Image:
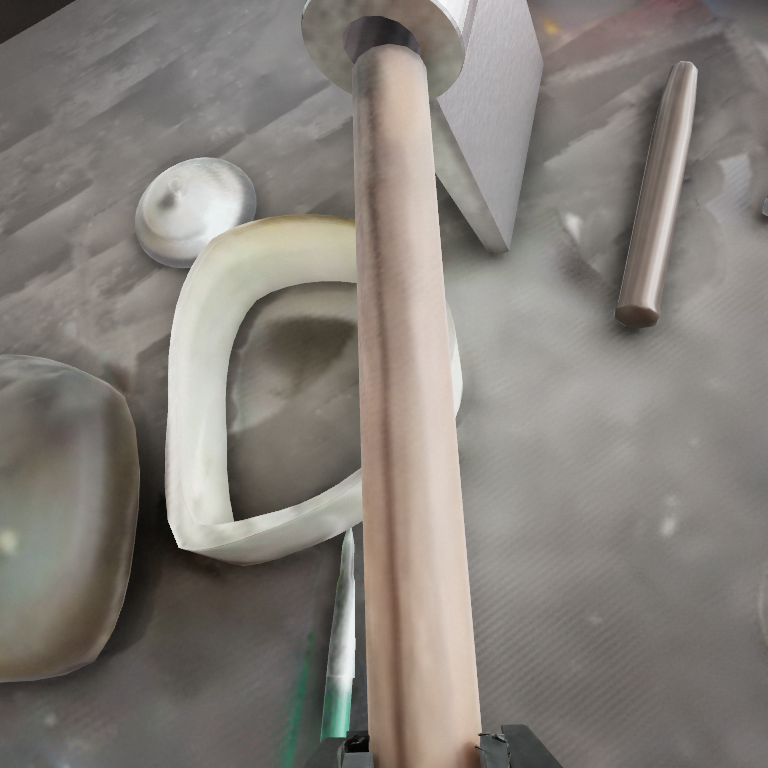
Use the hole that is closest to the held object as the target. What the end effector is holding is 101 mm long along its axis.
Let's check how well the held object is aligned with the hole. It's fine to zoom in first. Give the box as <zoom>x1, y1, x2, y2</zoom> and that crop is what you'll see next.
<zoom>240, 0, 650, 410</zoom>
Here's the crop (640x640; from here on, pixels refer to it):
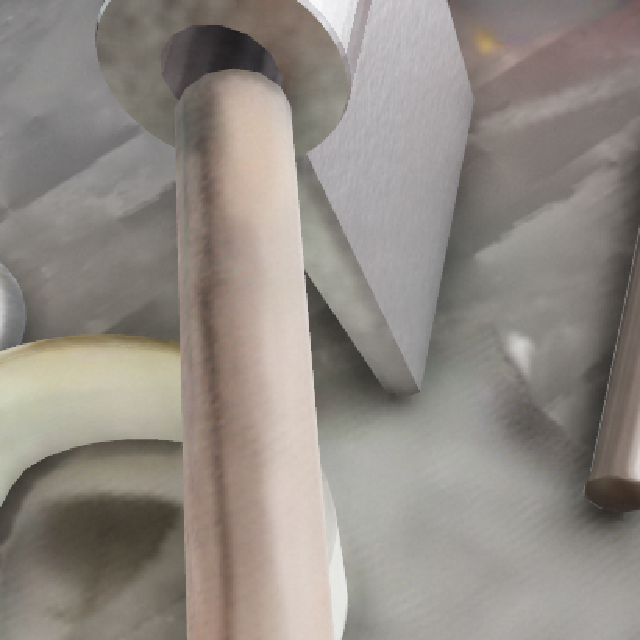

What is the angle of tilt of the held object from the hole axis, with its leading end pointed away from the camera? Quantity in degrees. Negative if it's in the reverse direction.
9

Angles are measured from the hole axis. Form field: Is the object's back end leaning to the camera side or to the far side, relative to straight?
The back end leans 9° to the camera side.

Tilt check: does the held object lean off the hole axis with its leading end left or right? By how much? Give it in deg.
13° left

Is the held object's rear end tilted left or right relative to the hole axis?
Right
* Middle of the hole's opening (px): [220, 76]
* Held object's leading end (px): [232, 118]
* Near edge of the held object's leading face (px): [244, 68]
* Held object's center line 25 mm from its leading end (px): [244, 333]
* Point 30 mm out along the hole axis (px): [147, 346]
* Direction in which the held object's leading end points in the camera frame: [-0.04, -0.91, 0.40]
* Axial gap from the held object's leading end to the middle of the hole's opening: 4.4 mm
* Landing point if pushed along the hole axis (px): [242, 80]
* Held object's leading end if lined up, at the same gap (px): [210, 113]
